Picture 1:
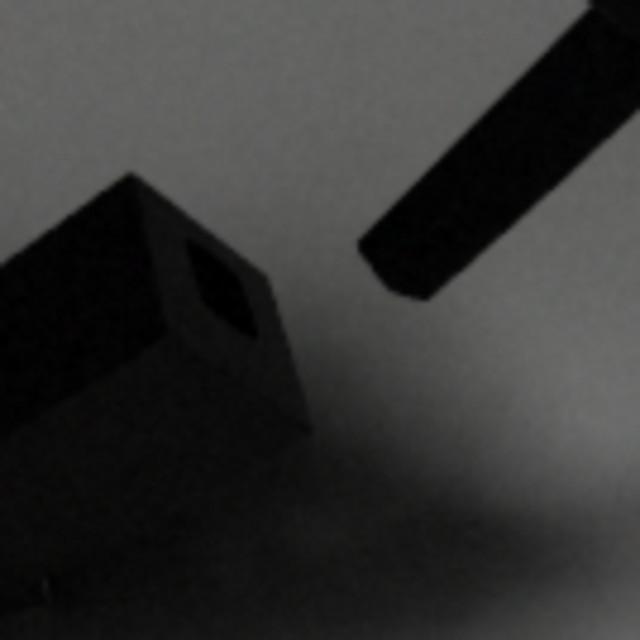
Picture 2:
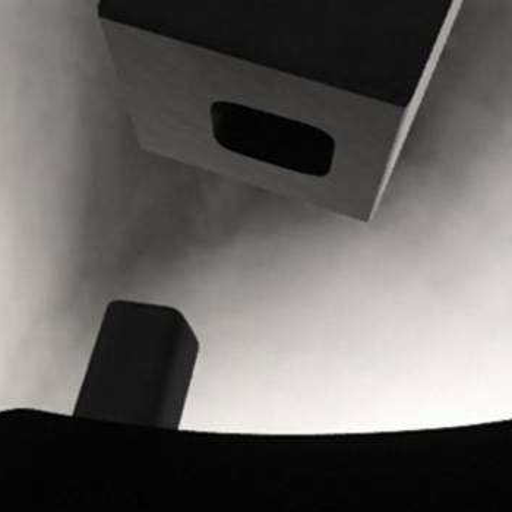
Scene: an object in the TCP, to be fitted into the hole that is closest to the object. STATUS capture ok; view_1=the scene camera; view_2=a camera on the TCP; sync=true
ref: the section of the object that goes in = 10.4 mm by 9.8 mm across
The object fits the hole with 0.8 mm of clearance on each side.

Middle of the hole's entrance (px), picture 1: [222, 289]
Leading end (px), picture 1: [388, 276]
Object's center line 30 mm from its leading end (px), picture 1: [578, 94]
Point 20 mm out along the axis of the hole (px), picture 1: [361, 196]
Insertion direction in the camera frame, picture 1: [-0.76, 0.57, 0.31]
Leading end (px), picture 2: [157, 318]
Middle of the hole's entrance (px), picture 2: [271, 140]
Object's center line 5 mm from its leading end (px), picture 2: [143, 365]
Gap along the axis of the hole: 16.8 mm
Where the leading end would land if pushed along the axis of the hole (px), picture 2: [223, 158]
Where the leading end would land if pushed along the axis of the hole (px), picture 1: [272, 350]
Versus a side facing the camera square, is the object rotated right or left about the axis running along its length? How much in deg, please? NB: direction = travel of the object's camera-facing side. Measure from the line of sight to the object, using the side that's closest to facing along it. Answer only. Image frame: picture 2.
Left, 22 degrees
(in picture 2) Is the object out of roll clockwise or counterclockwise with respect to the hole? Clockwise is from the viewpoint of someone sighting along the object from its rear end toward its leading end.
Counterclockwise
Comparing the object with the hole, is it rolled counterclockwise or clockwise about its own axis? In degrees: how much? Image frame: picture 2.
Counterclockwise, 13 degrees
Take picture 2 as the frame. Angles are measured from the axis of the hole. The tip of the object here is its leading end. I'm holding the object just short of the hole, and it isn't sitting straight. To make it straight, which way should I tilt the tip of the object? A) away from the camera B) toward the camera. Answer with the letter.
B
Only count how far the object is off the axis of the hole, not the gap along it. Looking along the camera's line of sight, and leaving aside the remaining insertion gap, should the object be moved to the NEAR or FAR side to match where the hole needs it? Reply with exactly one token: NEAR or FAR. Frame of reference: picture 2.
NEAR
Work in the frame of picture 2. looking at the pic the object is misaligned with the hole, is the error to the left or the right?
to the left
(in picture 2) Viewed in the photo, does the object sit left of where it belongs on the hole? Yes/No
Yes
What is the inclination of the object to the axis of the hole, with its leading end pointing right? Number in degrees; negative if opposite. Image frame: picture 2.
-6
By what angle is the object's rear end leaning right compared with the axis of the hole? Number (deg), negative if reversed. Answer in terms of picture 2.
6
